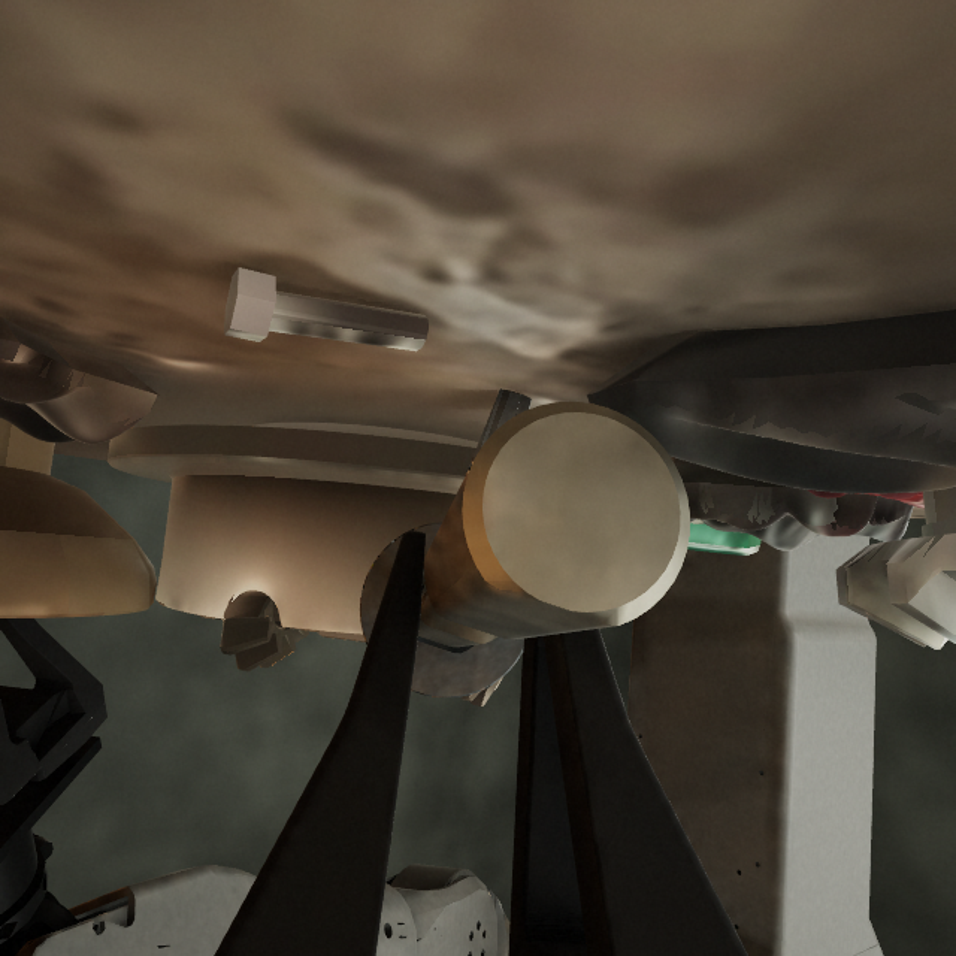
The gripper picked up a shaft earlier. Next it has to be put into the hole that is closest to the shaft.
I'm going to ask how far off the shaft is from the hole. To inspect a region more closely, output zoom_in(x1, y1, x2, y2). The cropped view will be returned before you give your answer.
zoom_in(310, 490, 520, 700)
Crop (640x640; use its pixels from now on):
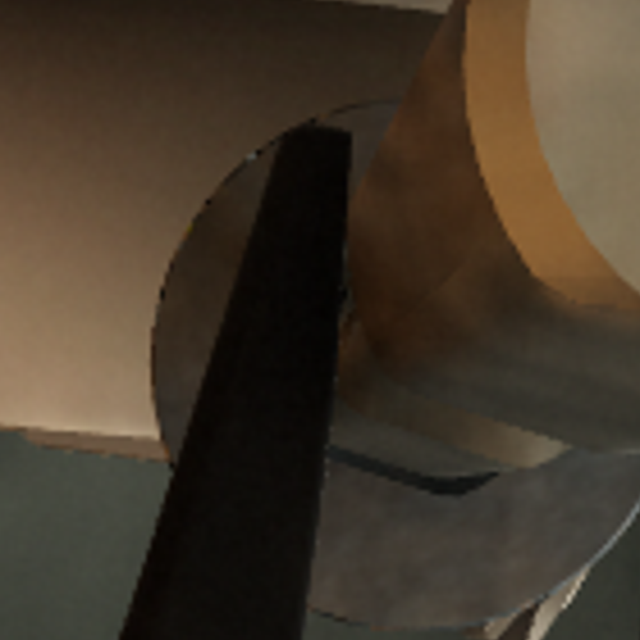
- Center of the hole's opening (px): [414, 361]
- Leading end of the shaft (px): [407, 359]
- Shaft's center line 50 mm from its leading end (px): [481, 307]
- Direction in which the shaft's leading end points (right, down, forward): [-0.13, 0.23, 0.96]
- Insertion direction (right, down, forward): [0.03, 0.11, 0.99]
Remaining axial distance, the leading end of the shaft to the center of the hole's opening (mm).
Can't tell exactly when looking along the axis: probably 0 to 15 mm. A side view would settle it.
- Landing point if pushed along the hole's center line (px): [409, 358]
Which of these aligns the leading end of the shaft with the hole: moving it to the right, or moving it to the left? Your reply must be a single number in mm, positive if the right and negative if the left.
0.4
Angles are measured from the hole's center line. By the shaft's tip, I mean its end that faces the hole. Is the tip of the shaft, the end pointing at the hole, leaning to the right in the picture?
No
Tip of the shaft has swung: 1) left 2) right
1
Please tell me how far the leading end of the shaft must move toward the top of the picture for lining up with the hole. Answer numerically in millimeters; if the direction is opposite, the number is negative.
-0.3
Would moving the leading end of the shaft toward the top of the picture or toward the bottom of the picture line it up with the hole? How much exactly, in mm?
Down, 0.3 mm
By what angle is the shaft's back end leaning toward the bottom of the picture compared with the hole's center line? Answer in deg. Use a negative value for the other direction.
-6.8
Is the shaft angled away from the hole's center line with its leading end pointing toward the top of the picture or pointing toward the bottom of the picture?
Down
